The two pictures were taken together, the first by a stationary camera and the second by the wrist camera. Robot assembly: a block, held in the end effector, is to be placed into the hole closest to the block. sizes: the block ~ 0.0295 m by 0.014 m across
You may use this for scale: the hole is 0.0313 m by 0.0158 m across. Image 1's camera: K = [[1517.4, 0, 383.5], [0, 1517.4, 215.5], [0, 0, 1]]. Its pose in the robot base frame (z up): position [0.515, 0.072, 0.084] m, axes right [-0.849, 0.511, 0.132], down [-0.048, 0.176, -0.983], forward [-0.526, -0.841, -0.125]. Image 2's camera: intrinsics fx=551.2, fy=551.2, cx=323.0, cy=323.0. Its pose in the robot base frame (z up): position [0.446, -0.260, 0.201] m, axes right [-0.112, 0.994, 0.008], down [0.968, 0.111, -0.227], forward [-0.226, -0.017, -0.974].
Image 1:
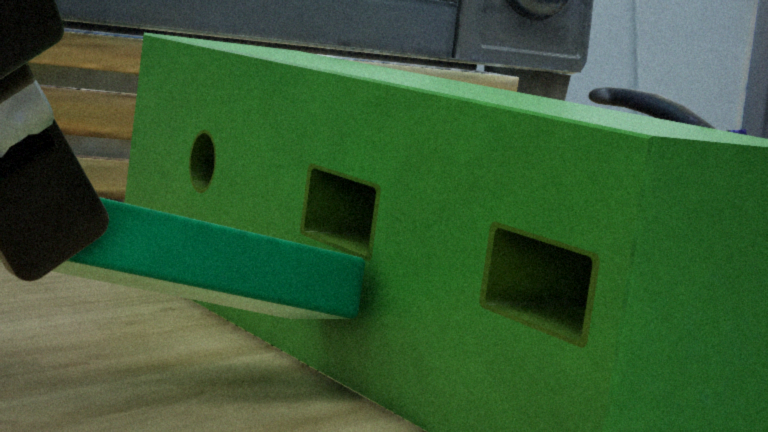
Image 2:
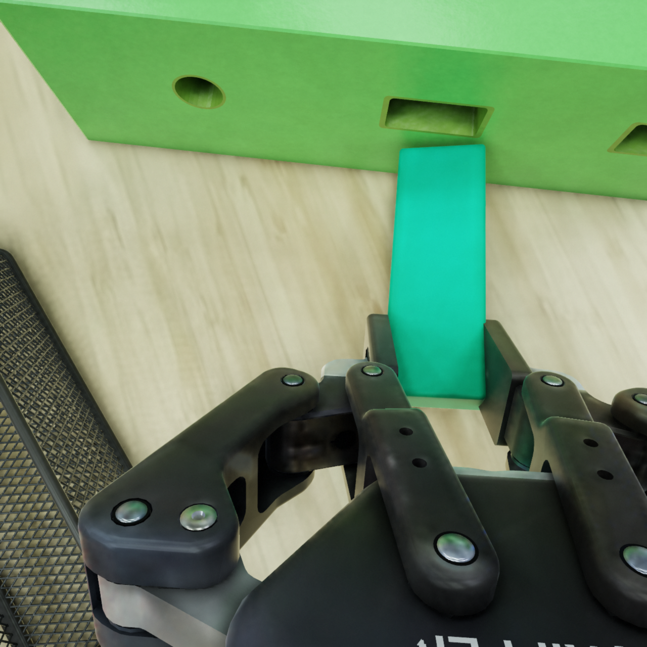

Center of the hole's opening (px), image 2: (434, 117)

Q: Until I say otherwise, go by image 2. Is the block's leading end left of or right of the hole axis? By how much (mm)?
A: 3.6 mm right

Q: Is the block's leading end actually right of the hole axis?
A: Yes

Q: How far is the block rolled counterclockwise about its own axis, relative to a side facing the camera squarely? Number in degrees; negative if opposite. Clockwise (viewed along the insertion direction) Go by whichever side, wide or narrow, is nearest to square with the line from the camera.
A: 2.2

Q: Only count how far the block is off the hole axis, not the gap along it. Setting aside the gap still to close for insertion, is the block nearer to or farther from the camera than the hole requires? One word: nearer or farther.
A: farther

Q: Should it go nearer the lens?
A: Yes

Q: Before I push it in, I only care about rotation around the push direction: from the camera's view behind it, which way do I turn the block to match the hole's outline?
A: Clockwise

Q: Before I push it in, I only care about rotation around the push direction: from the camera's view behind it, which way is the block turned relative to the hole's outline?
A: Counterclockwise
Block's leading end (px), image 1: (329, 289)
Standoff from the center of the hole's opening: 3.6 mm
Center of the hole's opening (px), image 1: (338, 210)

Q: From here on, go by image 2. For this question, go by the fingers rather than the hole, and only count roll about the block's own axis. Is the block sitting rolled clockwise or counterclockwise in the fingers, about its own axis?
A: Counterclockwise

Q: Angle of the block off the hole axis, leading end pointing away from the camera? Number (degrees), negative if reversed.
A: 9.1

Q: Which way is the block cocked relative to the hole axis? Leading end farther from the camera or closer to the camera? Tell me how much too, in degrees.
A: 9.1° farther

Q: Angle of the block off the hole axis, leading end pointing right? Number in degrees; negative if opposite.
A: -1.5
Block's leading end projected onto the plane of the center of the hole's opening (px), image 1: (342, 290)
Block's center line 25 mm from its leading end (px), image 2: (439, 216)
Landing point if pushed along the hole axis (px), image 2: (442, 148)
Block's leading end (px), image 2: (442, 157)
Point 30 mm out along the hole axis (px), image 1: (223, 204)
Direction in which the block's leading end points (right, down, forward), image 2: [0.11, -0.92, 0.38]
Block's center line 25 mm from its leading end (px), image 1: (235, 269)
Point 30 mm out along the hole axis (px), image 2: (428, 201)
